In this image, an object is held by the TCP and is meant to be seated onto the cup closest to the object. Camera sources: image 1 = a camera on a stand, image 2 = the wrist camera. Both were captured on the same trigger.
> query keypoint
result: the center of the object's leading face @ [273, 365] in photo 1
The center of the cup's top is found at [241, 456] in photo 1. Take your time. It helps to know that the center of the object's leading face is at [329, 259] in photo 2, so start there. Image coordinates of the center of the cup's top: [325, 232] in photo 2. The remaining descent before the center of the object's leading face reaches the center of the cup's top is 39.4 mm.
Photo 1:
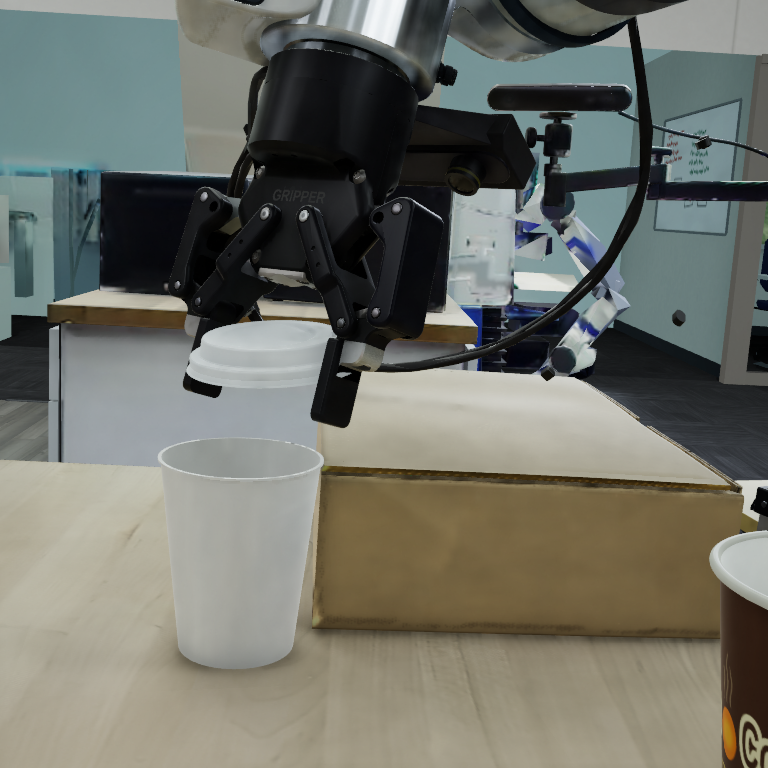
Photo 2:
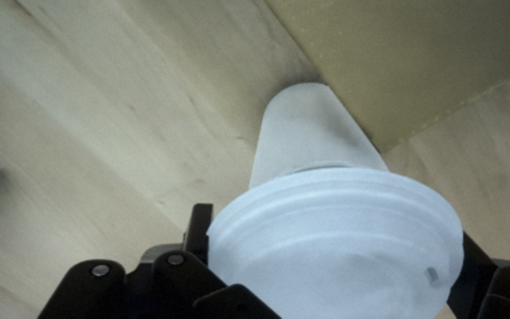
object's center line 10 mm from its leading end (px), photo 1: [272, 345]
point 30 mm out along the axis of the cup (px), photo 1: [243, 393]
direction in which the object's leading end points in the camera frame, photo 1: [0.01, 0.96, 0.26]
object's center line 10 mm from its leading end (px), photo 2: [333, 286]
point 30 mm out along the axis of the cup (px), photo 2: [334, 288]
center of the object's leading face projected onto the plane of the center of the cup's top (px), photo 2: [317, 183]
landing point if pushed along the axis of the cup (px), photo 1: [271, 444]
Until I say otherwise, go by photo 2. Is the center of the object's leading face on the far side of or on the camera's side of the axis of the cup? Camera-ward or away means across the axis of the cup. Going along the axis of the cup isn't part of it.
camera's side
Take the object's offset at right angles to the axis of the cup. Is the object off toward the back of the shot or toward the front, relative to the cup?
Toward the front
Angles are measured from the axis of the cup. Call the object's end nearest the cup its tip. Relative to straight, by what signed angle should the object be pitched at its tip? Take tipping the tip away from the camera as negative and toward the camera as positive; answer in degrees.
-6.3°
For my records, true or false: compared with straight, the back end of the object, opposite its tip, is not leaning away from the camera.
False
